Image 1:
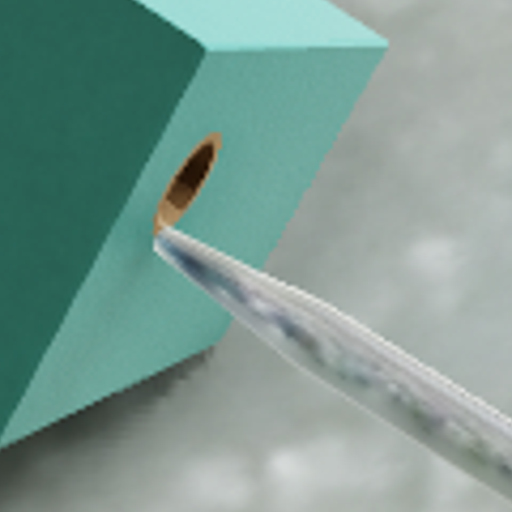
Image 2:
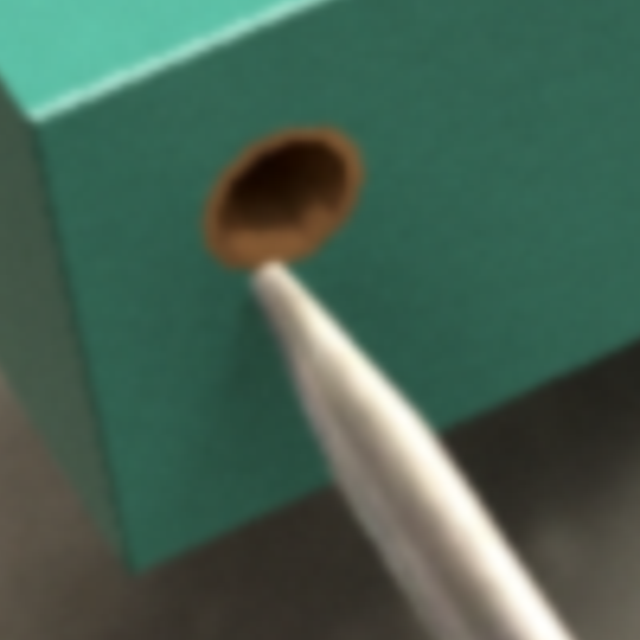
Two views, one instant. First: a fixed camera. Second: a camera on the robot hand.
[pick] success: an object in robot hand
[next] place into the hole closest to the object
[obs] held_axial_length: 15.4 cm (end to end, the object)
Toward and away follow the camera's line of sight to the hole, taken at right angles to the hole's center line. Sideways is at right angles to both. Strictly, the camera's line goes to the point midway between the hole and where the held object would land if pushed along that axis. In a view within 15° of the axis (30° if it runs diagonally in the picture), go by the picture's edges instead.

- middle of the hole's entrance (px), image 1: (186,184)
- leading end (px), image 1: (160,238)
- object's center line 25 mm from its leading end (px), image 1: (435,413)
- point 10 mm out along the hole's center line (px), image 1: (295,256)
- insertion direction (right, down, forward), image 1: [-0.83, -0.55, 0.04]
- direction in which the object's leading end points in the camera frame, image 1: [-0.83, -0.54, 0.11]
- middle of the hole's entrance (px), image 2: (283,199)
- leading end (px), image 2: (268,279)
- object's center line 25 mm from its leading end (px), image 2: (481,606)
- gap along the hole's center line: 0.7 mm
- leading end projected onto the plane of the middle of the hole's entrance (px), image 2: (262,271)
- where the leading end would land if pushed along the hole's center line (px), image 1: (153,233)
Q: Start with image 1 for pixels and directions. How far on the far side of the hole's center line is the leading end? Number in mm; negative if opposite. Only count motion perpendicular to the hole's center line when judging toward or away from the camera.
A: -0.6
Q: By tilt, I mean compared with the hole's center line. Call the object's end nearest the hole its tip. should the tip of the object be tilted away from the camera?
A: no
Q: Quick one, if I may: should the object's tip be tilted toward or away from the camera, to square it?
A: Toward
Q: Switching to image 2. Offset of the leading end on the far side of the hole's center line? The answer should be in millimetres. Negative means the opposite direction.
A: 3.4
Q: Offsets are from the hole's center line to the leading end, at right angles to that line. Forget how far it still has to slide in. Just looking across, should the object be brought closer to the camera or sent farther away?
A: closer
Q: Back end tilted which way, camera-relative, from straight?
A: Toward the camera.
